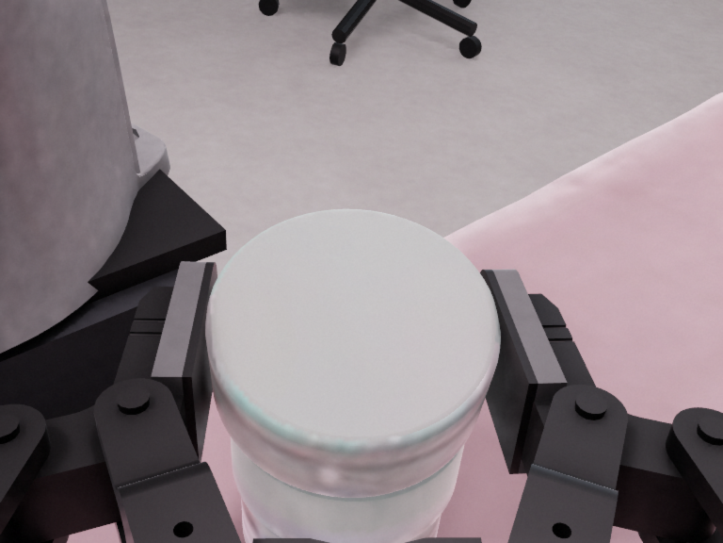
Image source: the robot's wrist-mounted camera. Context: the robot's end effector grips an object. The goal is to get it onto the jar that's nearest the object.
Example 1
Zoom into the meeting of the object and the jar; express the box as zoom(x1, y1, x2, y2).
zoom(170, 93, 620, 543)
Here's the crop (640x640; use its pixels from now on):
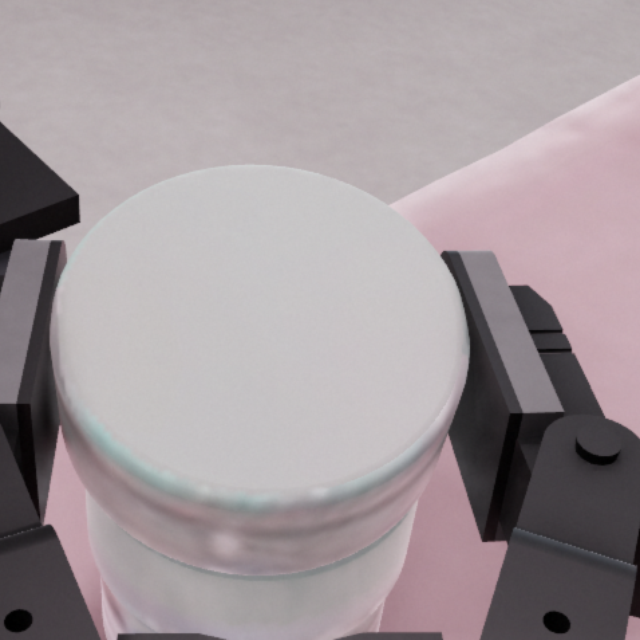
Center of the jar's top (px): [255, 436]
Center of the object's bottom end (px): [254, 394]
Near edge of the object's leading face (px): [237, 576]
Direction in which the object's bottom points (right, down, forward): [-0.07, 0.63, 0.77]
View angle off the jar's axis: 43°
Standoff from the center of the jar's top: 9.0 mm
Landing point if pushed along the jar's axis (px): [250, 437]

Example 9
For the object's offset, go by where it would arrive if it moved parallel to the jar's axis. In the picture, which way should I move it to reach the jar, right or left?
right

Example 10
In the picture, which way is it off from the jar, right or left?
left

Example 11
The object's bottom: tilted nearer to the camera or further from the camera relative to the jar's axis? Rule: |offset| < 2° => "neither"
Further

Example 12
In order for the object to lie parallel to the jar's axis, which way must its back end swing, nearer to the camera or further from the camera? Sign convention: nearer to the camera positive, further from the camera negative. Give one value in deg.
-12

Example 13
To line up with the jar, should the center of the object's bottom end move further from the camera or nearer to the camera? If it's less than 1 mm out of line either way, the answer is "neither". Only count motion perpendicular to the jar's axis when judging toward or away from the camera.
neither
